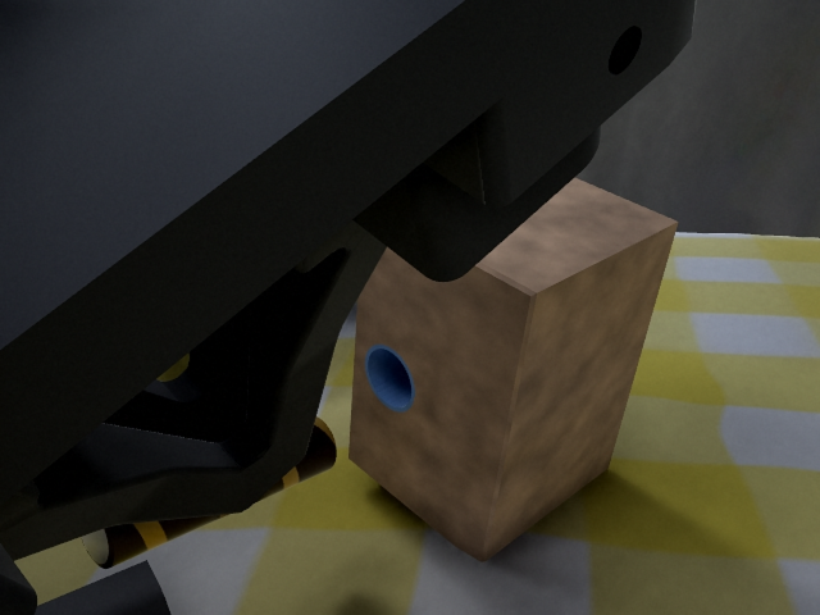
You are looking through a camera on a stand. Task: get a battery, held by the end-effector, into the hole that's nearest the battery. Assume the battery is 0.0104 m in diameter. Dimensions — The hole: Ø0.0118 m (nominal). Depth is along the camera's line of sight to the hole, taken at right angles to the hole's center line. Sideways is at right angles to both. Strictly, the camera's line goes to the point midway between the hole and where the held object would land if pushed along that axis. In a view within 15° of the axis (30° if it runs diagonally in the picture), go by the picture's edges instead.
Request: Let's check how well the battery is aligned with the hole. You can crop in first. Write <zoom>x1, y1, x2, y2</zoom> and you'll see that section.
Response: <zoom>280, 320, 460, 500</zoom>
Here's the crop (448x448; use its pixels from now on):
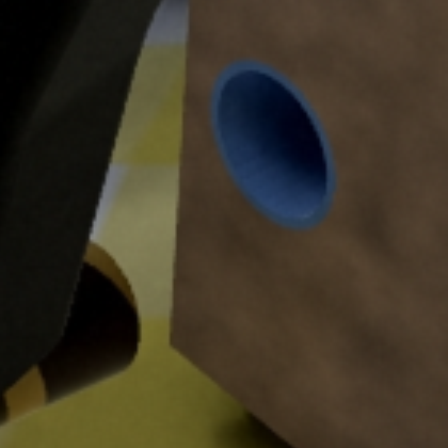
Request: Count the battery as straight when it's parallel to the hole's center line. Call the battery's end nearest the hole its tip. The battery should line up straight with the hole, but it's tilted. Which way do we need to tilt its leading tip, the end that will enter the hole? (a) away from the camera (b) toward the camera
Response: b
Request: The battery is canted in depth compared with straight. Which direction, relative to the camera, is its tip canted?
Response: Away from the camera
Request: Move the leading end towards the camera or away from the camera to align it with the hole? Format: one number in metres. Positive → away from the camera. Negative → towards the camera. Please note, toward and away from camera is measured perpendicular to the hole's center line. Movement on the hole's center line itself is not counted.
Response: -0.0070
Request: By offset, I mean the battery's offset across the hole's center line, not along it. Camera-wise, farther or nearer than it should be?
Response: Farther
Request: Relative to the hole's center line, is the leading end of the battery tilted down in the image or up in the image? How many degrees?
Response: Down, 5 degrees
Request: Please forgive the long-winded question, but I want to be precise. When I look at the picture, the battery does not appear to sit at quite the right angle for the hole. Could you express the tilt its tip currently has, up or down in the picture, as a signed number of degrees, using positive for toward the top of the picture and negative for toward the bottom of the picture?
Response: -5°
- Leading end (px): (107, 300)
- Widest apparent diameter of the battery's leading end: 137 px
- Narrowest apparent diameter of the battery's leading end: 83 px
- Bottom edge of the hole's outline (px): (308, 216)
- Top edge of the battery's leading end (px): (80, 237)
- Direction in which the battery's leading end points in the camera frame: [0.67, -0.19, 0.72]
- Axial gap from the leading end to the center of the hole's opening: 0.0143 m
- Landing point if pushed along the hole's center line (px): (252, 221)
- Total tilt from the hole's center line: 10 degrees
